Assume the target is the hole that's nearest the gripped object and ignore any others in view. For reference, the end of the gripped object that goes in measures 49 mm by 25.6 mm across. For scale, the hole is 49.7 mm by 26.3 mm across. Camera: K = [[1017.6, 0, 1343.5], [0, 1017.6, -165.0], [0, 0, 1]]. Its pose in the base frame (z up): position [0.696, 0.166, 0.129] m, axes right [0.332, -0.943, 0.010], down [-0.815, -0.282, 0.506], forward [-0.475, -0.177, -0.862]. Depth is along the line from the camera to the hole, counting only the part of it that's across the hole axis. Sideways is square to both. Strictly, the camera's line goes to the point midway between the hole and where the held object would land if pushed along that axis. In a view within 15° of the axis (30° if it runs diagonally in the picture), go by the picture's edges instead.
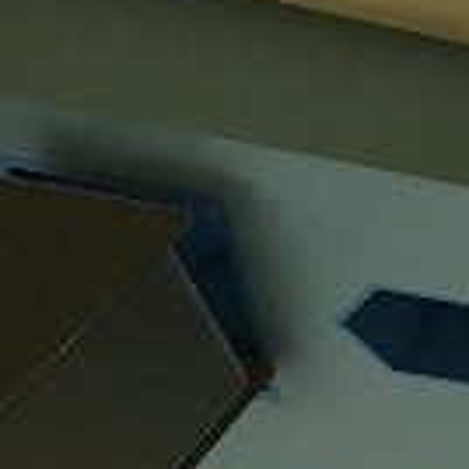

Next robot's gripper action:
Swing the gripped object's rear end 4° toward the top of the picture and 5° to the near side, pivoting on its leading end. Shift the gripped object 1 mm toward the bottom of the picture and 10 mm to the far side. Then slide it straight in.
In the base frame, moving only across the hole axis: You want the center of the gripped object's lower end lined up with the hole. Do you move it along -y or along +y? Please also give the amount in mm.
+y, 4 mm
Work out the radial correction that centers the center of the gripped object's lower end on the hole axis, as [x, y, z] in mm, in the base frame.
[-9.0, 4.2, 0.0]
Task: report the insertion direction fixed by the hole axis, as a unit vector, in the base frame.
[0.00, 0.00, -1.00]
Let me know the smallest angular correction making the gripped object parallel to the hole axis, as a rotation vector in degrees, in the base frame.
[0, 6, 0]
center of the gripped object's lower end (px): (152, 272)
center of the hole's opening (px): (149, 289)
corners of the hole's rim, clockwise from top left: (3, 165), (214, 205), (271, 393), (91, 363)
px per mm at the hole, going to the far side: 3.8
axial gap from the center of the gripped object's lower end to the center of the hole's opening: 2 mm
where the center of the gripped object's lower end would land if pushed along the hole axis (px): (167, 259)
